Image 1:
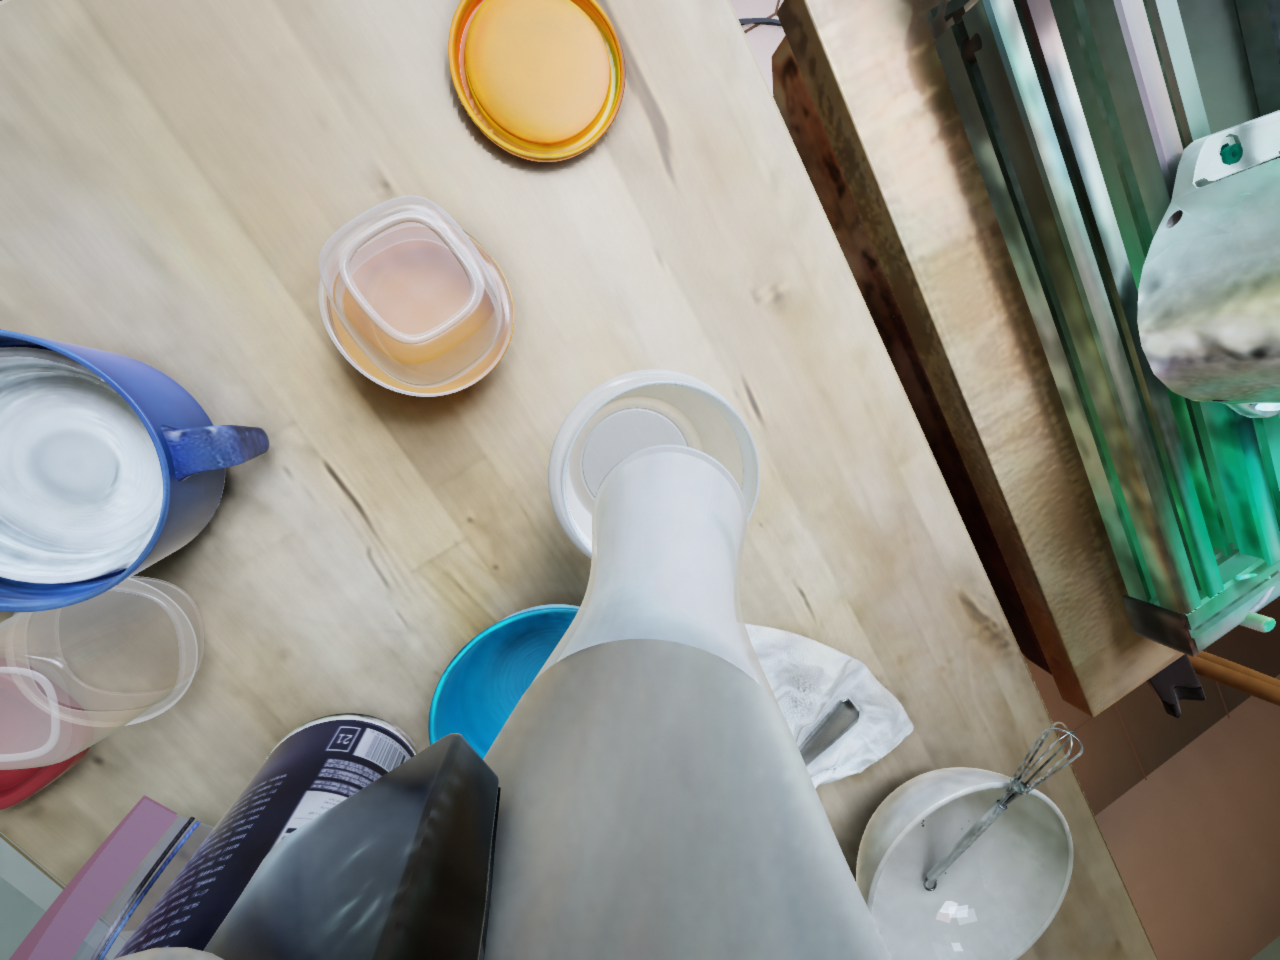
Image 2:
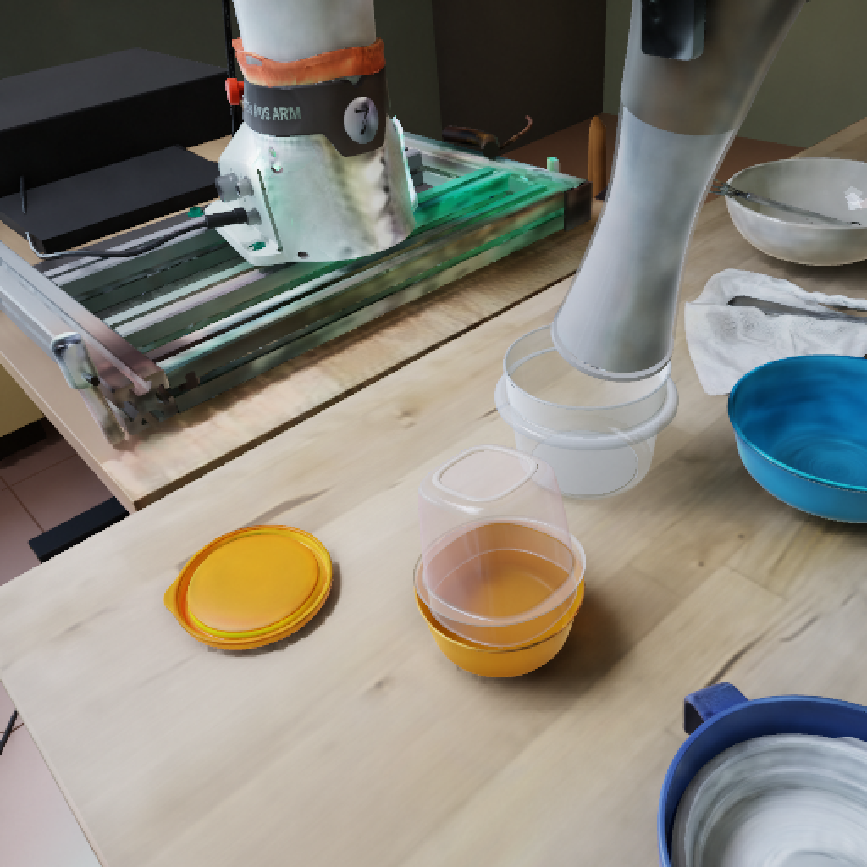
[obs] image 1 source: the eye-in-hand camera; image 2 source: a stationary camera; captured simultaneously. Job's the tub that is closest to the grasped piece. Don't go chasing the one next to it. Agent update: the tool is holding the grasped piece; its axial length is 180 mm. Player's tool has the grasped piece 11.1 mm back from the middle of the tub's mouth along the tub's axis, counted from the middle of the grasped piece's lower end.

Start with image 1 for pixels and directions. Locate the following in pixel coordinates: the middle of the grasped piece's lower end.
[668, 519]
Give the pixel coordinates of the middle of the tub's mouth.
[664, 483]
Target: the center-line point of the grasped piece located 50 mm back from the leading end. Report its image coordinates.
[664, 572]
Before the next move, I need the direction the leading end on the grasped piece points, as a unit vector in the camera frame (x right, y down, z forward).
[0.08, -0.25, 0.96]
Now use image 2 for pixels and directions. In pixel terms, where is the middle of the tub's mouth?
[585, 360]
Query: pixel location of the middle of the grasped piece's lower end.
[611, 338]
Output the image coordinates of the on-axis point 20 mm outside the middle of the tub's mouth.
[586, 327]
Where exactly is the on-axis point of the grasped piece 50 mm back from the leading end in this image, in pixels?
[635, 260]
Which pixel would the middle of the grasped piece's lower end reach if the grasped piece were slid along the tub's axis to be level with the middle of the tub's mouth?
[610, 357]
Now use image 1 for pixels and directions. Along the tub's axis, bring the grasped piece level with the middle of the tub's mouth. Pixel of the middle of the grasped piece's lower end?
[662, 513]
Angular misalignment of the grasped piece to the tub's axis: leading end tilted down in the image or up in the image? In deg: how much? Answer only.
Up, 5 degrees
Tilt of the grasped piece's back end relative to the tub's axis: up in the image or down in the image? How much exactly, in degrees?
Down, 5 degrees
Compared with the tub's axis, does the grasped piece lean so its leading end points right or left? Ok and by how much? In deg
Right, 15 degrees
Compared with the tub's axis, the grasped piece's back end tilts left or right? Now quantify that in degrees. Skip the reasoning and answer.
Left, 15 degrees
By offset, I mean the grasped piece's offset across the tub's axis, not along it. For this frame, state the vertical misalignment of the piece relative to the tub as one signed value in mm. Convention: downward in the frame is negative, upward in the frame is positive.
-13 mm
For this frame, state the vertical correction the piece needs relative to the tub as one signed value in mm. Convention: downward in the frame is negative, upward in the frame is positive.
+13 mm
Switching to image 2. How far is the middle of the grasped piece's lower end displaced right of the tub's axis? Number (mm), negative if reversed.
+12
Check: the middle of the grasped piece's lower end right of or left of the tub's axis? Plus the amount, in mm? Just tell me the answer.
Right, 12 mm
